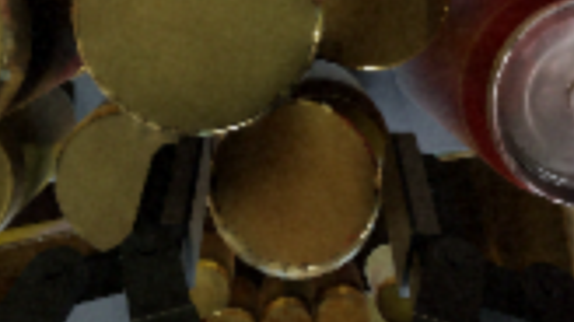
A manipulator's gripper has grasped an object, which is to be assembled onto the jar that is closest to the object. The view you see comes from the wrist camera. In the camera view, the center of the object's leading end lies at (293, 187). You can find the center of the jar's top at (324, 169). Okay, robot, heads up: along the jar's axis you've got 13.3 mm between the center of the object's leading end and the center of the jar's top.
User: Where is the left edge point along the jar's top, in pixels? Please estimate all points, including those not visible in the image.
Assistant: (258, 182)
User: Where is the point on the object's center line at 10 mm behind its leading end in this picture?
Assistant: (295, 180)
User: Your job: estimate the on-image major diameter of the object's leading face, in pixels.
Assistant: 173
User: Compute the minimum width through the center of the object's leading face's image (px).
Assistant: 169
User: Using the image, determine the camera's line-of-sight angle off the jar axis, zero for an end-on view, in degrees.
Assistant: 18
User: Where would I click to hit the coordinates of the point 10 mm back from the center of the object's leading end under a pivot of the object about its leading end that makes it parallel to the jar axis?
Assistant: (295, 199)
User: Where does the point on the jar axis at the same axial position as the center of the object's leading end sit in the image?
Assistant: (328, 182)
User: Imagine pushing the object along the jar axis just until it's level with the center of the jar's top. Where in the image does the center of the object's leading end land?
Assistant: (292, 173)
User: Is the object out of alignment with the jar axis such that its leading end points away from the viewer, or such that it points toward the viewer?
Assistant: Away
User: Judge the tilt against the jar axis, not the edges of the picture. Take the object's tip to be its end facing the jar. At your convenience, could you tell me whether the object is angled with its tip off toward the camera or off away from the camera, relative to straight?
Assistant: Away
